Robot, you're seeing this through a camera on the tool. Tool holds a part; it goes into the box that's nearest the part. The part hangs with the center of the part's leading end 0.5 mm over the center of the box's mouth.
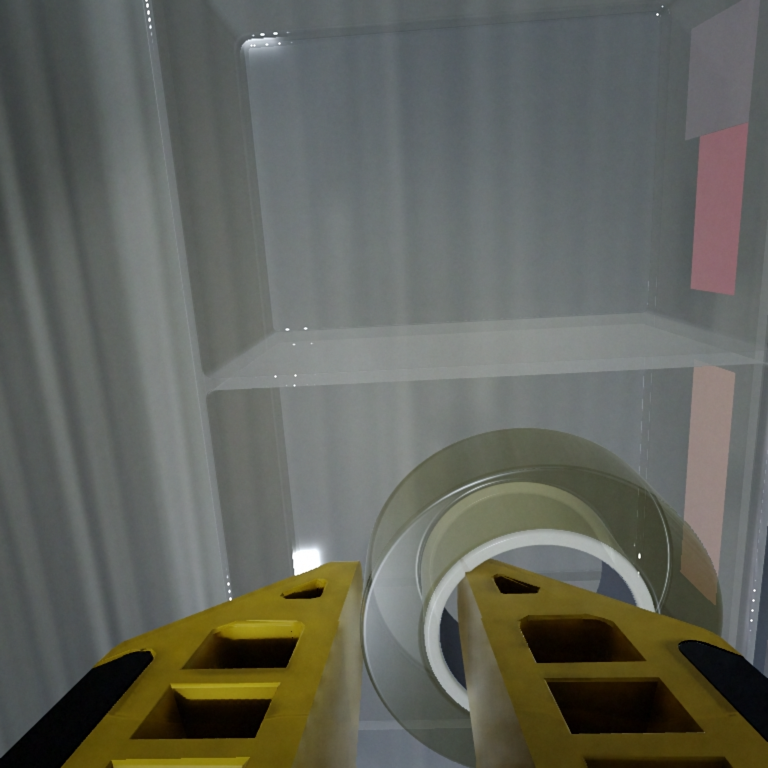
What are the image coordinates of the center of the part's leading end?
(517, 569)
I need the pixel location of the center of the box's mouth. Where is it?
(487, 561)
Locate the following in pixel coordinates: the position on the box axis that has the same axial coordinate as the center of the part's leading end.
(487, 562)
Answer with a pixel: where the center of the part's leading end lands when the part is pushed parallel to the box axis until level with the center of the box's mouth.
(516, 568)
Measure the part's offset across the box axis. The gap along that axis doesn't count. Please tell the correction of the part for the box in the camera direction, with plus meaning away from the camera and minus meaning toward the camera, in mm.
-2.8 mm
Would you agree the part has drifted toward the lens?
No
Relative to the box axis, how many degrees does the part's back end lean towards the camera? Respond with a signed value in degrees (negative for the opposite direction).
-1
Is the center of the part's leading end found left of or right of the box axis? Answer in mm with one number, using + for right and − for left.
4.6
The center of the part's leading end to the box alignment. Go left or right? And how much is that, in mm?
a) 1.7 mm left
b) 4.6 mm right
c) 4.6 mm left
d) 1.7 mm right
c
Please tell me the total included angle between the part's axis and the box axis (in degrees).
1 deg
